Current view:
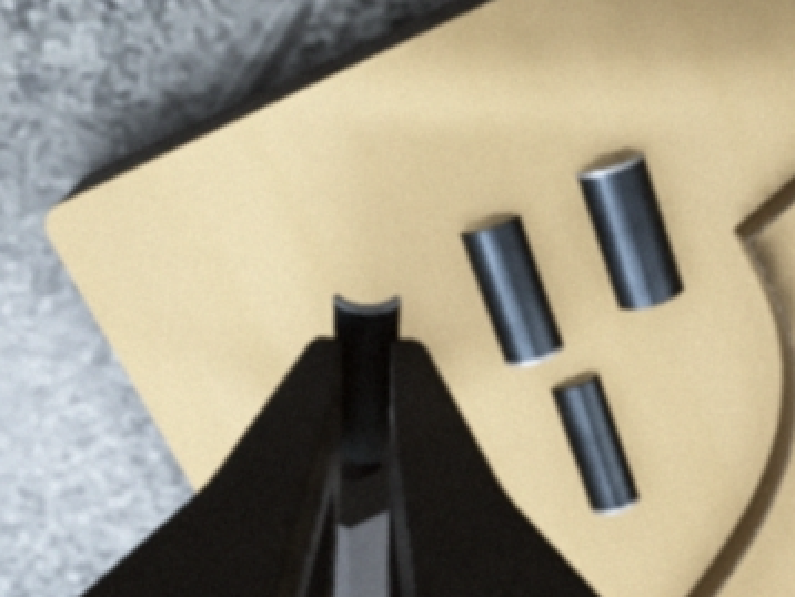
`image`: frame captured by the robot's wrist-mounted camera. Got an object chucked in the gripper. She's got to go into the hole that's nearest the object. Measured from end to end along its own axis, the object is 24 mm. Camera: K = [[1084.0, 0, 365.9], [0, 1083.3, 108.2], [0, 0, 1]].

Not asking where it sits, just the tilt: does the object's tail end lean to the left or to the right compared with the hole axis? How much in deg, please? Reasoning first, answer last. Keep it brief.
Leading end at (366, 456)
20 mm back along its center line: (366, 330)
If it were straight, that would be at (367, 329)
The difference has a component of 0.4 px to the left
At about 9.89 px/mm, that's 0.4 / 9.89 = 0.0 mm
Its tail end leans asin(0.0 / 20) = 0° that way
Final answer: 0°
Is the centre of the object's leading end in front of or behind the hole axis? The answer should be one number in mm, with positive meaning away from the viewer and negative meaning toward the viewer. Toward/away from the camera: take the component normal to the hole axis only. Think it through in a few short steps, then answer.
Leading end at (366, 456), hole at (351, 470)
Gap along the axis ≈ 8.3 mm
Pushed straight in, it lands at (366, 502)
Its miss has a component of 32.2 px toward the viewer
Scale that way ≈ 7.25 px/mm
Offset = 32.2 / 7.25 = 4.4 mm
Final answer: -4.4
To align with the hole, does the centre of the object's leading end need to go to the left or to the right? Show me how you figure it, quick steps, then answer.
Leading end at (366, 456), hole at (351, 470)
Gap along the axis ≈ 8.3 mm
Pushed straight in, it lands at (366, 502)
Its miss has a component of 14.3 px to the right
Scale that way ≈ 8.5 px/mm
Offset = 14.3 / 8.5 = 1.7 mm
Final answer: Left
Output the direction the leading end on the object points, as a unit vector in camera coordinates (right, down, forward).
[0.00, 0.82, 0.57]
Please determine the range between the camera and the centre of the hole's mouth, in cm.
13.6 cm
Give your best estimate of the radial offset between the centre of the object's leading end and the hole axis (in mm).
4.8
